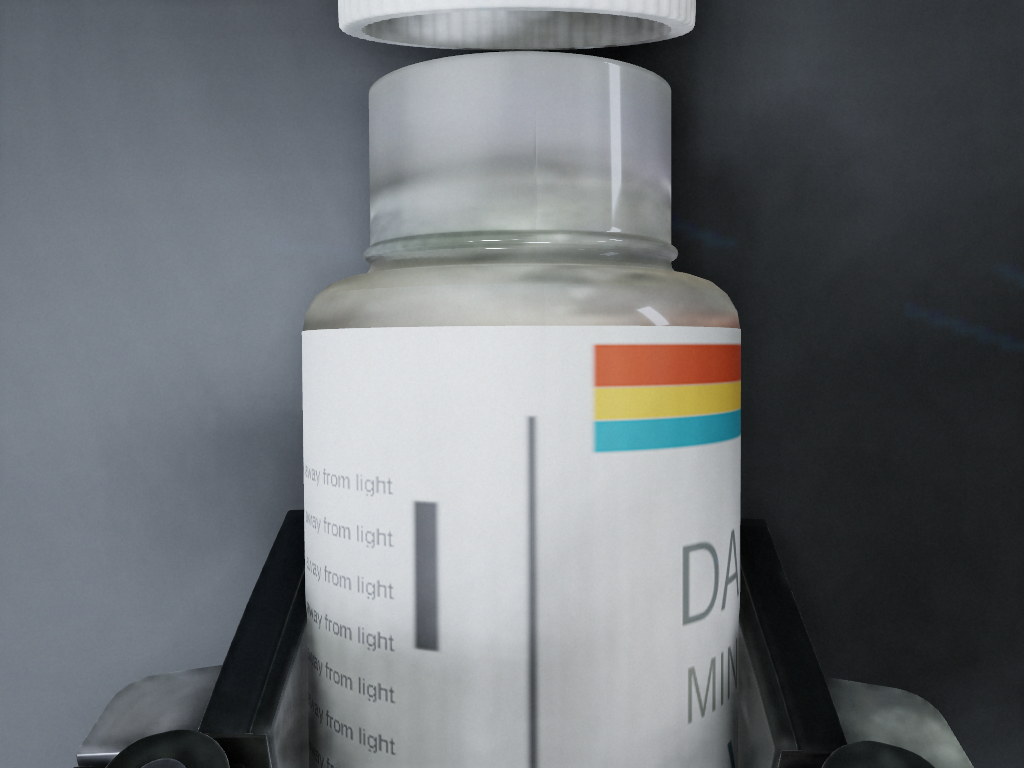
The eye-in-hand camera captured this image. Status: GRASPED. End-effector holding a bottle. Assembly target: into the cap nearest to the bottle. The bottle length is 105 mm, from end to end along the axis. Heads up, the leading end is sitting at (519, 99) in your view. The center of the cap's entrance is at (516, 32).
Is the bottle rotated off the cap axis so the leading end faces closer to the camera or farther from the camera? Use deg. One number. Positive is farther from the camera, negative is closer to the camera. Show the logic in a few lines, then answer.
If it were straight, the bottle would be seen about 87° from end-on
It's seen about 75° from end-on
Its back end leans 87 - 75 = 12° closer to the camera, so its leading end points farther from the camera
Answer: 12

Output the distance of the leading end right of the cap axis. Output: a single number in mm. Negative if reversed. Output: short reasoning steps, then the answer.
Leading end at (519, 99), cap at (516, 32)
Gap along the axis ≈ 7.3 mm
Pushed straight in, it lands at (519, 33)
Its miss has a component of 3.1 px right
Scale that way ≈ 8.76 px/mm
Offset = 3.1 / 8.76 = 0.4 mm
Answer: 0.4

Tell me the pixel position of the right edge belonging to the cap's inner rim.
(671, 32)

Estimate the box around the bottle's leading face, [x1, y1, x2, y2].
[368, 51, 670, 134]

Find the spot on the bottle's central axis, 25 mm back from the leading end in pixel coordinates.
(520, 314)

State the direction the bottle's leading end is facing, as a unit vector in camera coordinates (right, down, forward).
[-0.01, -1.00, -0.04]

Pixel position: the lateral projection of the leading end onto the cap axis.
(516, 99)
